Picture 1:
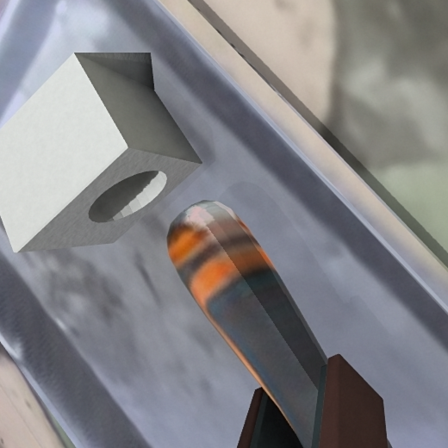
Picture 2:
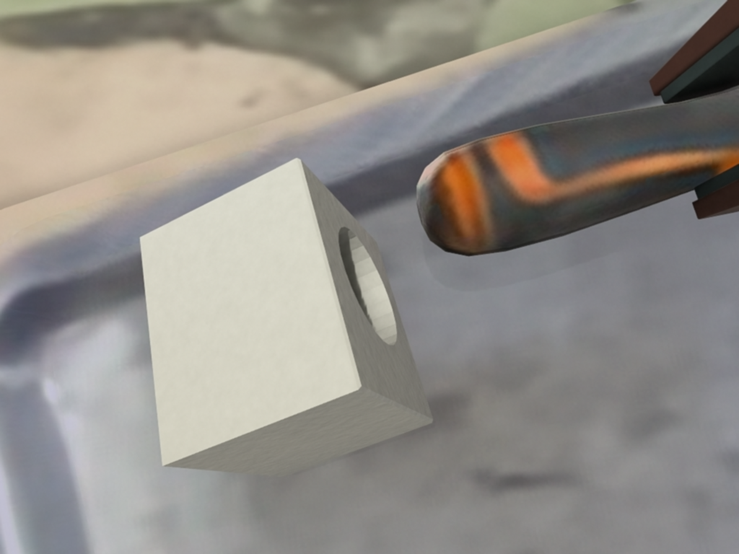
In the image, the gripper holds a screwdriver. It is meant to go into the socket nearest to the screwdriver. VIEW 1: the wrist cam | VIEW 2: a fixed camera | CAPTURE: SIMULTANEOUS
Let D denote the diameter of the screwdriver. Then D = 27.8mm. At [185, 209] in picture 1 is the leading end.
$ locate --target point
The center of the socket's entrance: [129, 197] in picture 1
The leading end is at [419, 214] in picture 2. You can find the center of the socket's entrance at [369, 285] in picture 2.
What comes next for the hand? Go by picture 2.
Tilt the screwdriver's back end 10° up in the image and 11° closer to the camera, pivoting on its leading end. Move the screwdriver 11 mm down in the image and 10 mm closer to the camera. Then guide it straight in.
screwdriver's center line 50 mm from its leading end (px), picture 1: [271, 336]
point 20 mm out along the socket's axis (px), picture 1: [155, 244]
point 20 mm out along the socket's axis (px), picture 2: [447, 251]
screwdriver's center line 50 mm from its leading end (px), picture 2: [620, 162]
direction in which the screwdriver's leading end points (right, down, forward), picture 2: [-0.97, 0.24, 0.04]
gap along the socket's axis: 16 mm
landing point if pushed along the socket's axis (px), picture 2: [360, 241]
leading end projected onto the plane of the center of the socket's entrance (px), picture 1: [163, 173]
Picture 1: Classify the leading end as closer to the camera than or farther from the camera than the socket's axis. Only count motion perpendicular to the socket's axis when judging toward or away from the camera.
closer
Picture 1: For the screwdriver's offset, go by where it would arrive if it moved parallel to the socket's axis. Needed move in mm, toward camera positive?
-4 mm
